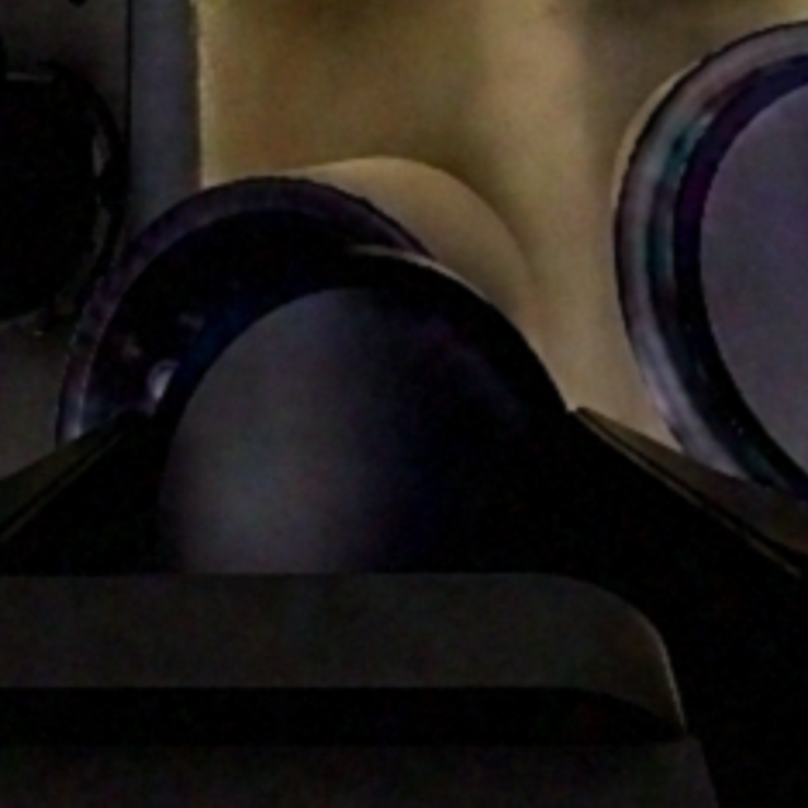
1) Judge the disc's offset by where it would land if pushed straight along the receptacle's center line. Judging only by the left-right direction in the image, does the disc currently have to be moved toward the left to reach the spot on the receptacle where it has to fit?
Yes

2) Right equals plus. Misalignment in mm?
16.0 mm

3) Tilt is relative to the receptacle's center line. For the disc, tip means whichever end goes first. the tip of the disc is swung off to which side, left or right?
left

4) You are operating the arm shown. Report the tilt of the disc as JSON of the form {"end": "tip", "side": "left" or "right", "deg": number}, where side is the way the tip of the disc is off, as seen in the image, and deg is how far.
{"end": "tip", "side": "left", "deg": 14.2}

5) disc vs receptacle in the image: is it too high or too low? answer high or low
low

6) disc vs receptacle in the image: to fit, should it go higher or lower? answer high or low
high
